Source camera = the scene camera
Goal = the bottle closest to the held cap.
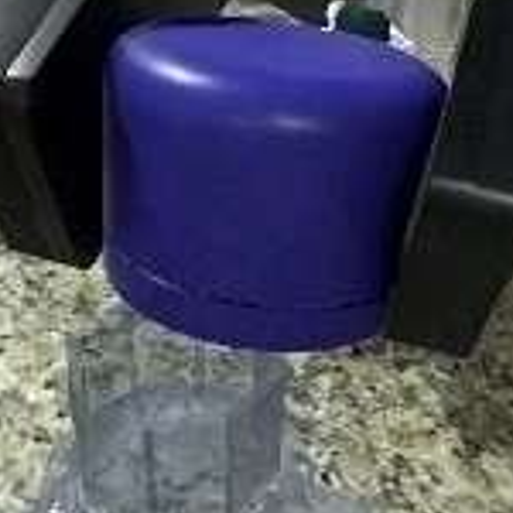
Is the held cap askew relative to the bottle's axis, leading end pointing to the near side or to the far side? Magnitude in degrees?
Near side, 6°

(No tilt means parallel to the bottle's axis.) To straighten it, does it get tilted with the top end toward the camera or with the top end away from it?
Top toward

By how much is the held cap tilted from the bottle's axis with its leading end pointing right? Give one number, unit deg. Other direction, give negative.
-4

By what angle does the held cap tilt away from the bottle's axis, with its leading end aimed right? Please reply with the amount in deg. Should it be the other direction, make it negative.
-4

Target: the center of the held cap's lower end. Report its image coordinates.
x=260, y=270

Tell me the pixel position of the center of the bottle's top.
x=175, y=354

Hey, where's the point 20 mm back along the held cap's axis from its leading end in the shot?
x=286, y=52

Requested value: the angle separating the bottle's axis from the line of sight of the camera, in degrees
51°

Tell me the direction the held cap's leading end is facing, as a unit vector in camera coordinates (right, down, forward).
[-0.13, 0.84, 0.53]

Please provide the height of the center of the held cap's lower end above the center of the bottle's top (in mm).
11.6 mm

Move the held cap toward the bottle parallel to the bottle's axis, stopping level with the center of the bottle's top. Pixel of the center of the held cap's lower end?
x=256, y=364

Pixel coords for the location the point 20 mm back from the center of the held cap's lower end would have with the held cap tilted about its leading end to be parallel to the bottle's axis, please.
x=270, y=57
